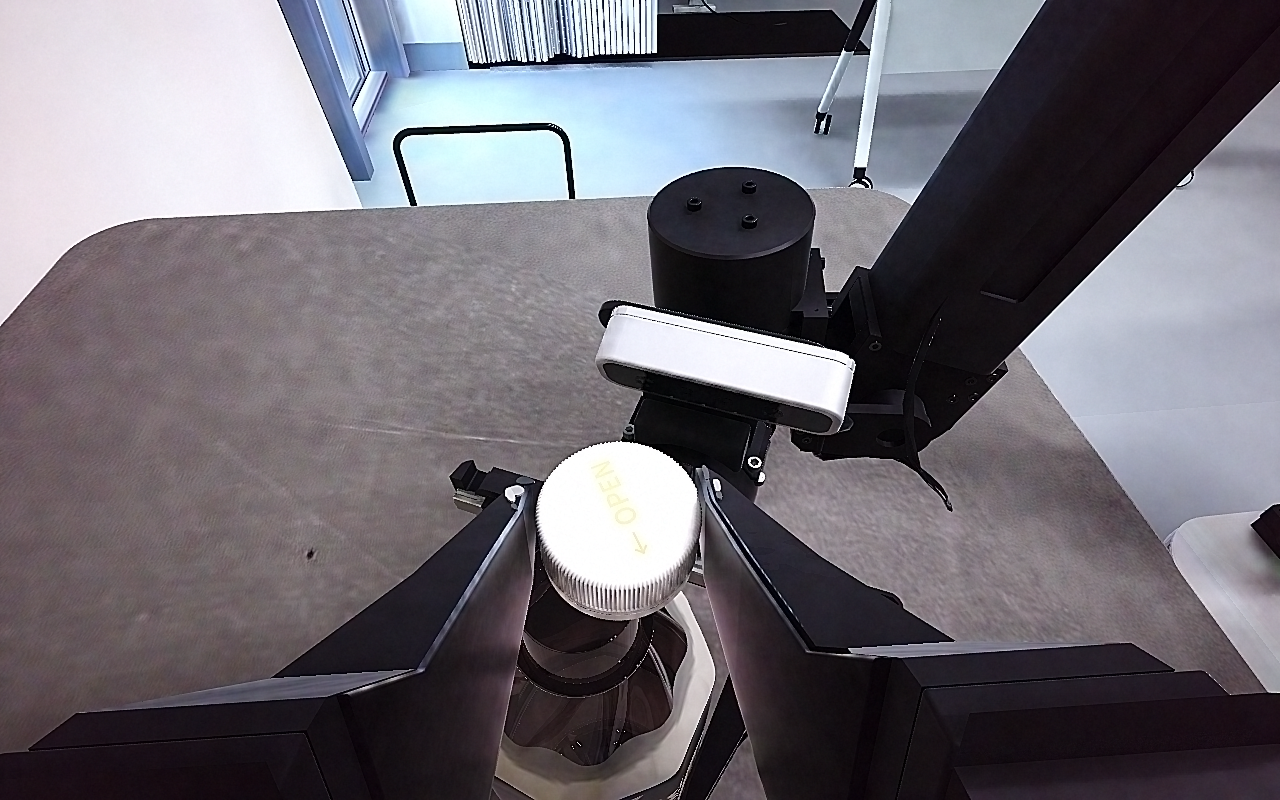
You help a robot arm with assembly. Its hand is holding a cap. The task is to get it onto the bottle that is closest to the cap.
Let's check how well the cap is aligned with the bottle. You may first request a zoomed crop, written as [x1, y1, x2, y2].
[410, 320, 810, 720]
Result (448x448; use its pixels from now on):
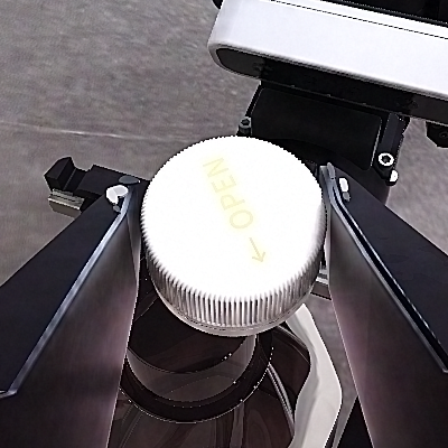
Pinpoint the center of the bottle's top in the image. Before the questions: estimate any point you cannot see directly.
[186, 302]
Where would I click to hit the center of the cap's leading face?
[234, 252]
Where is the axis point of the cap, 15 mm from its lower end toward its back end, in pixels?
[233, 210]
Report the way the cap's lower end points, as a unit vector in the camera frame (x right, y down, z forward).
[-0.02, 0.63, 0.78]
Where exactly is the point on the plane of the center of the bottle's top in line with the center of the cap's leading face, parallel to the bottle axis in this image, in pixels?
[235, 266]
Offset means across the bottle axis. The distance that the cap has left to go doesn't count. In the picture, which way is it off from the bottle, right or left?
right
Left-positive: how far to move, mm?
9 mm
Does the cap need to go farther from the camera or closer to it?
Closer to the camera, by 6 mm.
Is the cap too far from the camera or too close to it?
Too far from the camera, by 6 mm.
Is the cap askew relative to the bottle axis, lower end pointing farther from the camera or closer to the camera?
Farther
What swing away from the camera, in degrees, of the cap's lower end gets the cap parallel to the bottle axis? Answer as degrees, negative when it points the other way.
-3
